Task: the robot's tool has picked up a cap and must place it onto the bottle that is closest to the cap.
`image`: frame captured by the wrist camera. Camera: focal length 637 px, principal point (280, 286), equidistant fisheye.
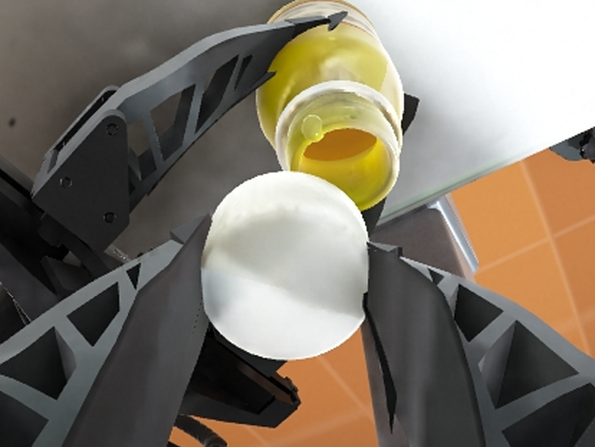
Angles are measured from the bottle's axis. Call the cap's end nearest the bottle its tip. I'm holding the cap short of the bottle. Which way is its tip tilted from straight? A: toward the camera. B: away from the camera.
B

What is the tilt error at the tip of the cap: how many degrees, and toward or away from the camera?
12.7° away from the camera

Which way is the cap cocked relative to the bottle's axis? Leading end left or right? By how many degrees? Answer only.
Right, 0.9°

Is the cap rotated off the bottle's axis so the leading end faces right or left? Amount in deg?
Right, 0.9°

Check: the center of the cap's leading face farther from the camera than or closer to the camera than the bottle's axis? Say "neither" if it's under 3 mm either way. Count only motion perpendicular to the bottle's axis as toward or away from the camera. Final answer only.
neither

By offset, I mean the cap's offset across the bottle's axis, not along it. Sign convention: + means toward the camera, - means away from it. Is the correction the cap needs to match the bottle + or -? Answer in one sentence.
The correction is -.

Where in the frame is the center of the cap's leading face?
(287, 247)

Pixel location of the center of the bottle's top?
(343, 168)

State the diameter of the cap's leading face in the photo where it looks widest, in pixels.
161 px

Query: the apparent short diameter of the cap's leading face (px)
145 px

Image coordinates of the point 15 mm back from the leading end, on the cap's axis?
(286, 285)

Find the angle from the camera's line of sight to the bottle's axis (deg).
31.6°

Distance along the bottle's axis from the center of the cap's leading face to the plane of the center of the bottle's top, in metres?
0.030 m

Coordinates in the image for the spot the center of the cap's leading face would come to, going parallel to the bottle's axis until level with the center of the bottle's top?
(282, 169)
